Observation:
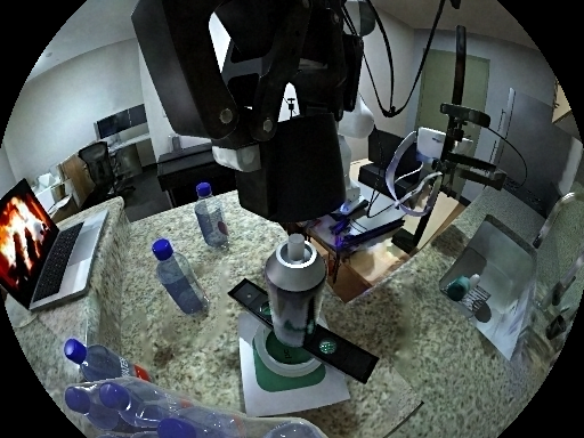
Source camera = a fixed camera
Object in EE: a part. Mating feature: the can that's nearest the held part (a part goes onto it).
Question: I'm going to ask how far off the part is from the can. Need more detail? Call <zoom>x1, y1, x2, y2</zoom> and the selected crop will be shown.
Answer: <zoom>210, 110, 390, 290</zoom>
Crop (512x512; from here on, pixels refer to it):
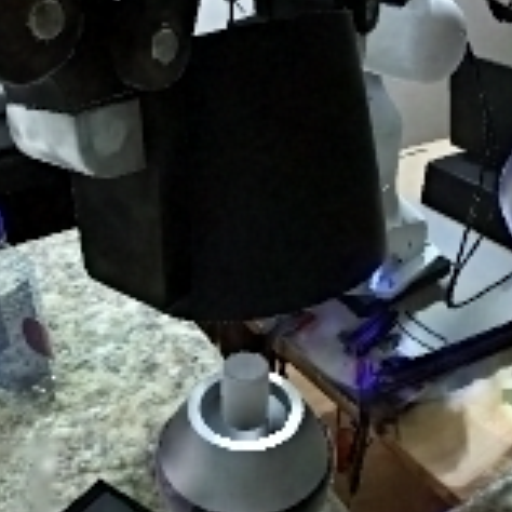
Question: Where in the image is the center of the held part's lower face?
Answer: (265, 262)
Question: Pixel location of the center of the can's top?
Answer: (245, 365)
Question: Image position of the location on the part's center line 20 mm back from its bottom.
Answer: (245, 170)
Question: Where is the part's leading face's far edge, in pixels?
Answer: (268, 222)
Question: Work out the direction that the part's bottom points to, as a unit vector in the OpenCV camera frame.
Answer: [0.21, 0.88, 0.43]
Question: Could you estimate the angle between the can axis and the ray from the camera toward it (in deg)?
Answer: 47.9
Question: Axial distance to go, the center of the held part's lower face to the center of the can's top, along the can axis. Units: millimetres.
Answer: 31.1 mm
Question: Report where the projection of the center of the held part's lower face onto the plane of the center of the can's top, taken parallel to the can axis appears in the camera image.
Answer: (261, 372)
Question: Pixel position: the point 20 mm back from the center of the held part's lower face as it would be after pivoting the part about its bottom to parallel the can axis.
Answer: (267, 173)
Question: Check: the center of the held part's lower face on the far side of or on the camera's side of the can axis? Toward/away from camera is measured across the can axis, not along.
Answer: Camera's side
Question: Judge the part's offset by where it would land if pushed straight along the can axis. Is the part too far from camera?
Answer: No
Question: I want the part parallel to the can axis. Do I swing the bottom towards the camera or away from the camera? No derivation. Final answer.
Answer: Away
